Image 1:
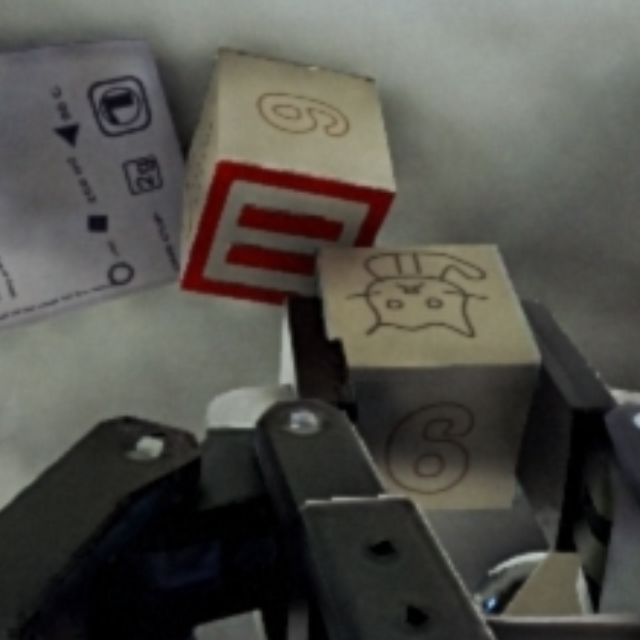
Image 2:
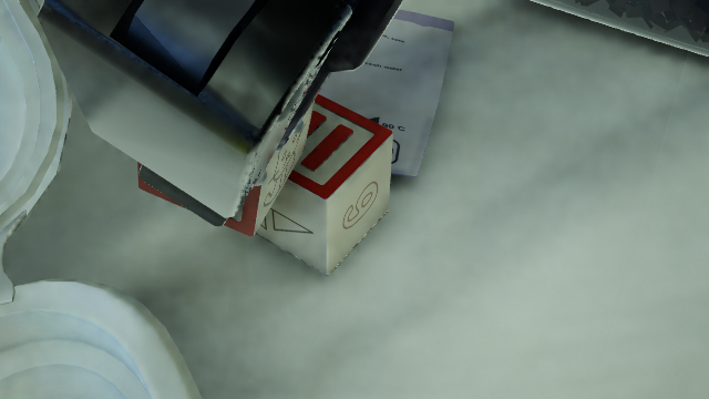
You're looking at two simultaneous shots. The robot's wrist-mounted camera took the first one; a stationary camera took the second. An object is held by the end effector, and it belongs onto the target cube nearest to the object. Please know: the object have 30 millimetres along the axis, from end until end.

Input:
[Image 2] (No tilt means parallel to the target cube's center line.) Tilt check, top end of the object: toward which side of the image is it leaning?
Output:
Right
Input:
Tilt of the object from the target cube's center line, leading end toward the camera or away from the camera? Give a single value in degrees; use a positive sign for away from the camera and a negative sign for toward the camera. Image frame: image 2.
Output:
4.7
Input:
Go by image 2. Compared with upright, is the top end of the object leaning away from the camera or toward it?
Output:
toward
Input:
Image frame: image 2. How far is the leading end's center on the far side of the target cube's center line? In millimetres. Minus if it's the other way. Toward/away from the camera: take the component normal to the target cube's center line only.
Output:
-10.7
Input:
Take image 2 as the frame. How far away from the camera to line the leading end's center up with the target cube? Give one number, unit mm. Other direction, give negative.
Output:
10.7
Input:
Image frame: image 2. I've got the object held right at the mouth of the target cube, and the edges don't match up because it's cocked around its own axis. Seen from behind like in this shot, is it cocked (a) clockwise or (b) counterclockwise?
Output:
b
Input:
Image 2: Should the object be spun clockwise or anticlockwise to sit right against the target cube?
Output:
clockwise
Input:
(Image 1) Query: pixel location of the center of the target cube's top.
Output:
(283,244)
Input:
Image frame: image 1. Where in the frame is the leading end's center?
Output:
(399,316)
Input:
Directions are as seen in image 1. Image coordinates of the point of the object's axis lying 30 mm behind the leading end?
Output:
(429,442)
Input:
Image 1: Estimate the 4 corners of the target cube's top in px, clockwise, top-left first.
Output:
(217,159), (399,192), (341,318), (177,291)
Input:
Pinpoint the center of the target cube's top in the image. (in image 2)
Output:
(313,138)
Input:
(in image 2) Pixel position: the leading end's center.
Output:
(223,168)
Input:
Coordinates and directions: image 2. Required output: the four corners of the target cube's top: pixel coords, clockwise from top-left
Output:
(231,147), (302,84), (394,130), (326,200)
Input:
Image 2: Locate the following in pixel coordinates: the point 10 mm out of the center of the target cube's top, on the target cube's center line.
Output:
(313,109)
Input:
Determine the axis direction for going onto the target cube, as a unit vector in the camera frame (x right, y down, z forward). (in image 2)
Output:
[-0.02, 0.66, 0.75]
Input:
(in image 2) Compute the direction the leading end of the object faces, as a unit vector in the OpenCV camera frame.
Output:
[-0.18, 0.60, 0.78]
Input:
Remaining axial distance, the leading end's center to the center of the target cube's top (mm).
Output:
2.6 mm
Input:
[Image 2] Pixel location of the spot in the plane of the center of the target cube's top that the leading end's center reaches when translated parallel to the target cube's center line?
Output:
(224,176)
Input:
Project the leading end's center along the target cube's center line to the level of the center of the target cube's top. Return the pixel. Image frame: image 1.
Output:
(397,305)
